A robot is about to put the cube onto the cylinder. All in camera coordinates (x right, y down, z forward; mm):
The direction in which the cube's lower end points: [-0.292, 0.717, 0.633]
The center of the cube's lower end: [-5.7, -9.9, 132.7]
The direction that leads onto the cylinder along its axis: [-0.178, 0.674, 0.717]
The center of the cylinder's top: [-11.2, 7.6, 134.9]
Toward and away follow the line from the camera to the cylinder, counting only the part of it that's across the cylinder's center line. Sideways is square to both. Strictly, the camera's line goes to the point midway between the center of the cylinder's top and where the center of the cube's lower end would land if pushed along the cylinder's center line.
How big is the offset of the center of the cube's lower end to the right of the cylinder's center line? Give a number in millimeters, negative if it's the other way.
1.9

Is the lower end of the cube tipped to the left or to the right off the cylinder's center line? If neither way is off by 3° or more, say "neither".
left

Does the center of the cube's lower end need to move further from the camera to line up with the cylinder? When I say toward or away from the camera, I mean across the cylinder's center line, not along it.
no

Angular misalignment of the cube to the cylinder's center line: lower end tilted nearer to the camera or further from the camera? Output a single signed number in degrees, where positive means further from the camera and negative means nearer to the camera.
-6
